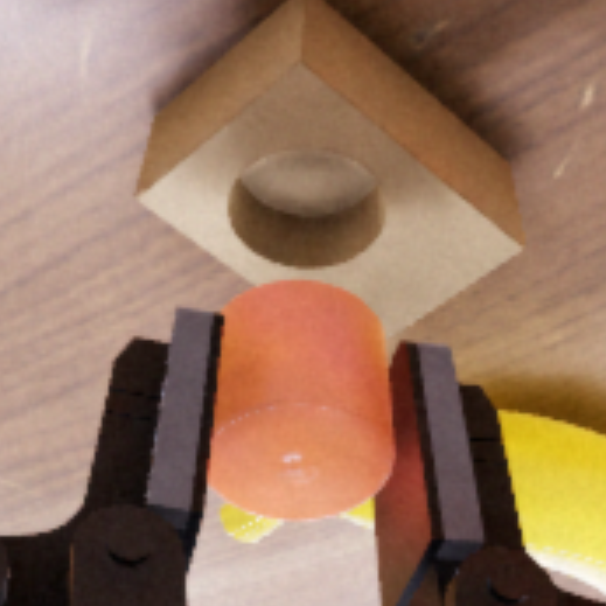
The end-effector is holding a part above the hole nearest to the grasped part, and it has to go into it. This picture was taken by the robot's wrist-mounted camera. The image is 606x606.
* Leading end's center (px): (297, 346)
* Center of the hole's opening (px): (306, 211)
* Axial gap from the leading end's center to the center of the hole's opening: 32.3 mm
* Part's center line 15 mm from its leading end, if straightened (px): (292, 422)
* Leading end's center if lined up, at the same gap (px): (299, 347)
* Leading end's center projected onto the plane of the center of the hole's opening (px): (304, 211)
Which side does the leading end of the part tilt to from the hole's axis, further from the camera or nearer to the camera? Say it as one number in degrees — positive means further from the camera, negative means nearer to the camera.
6
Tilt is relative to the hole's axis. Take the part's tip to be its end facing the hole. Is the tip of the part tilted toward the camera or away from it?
away
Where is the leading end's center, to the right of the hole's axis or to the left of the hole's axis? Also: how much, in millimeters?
0.5 mm left
